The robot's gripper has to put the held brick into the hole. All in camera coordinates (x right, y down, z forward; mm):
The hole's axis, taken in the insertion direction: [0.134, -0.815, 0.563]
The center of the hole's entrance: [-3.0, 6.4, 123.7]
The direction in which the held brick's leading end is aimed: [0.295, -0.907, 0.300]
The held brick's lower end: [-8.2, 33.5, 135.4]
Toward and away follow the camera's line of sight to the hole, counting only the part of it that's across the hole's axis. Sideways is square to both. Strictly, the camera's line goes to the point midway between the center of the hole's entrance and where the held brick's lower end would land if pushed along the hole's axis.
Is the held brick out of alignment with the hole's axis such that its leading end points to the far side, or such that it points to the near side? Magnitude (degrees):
16.8 degrees to the near side
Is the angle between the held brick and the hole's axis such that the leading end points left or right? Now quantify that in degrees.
8.0 degrees right
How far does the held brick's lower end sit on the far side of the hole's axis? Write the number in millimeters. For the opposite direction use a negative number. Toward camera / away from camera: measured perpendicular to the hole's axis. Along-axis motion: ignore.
+25.2
